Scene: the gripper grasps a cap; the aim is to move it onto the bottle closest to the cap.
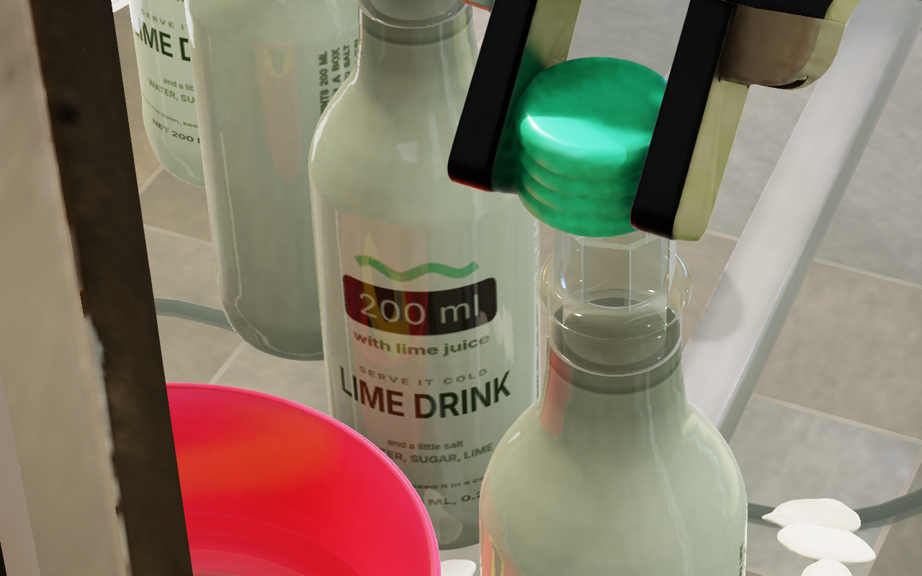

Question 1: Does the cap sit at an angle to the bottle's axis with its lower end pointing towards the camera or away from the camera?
Away
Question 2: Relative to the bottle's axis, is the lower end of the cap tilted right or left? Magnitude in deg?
1 degree left
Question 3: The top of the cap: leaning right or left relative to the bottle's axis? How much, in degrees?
1 degree right
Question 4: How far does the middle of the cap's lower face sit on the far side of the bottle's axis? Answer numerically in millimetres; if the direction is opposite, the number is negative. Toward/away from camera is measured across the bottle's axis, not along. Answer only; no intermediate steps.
-10
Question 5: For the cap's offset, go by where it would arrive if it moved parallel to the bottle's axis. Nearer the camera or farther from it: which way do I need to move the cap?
Farther from it.
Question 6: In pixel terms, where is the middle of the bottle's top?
x=615, y=211
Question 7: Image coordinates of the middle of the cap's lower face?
x=597, y=186
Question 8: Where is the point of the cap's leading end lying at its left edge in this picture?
x=515, y=186
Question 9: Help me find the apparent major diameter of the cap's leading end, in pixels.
165
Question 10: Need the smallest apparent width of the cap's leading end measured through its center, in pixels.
105
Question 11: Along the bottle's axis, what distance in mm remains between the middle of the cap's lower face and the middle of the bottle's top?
13 mm
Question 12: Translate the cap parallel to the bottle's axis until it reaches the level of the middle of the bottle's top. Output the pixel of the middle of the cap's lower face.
x=597, y=251
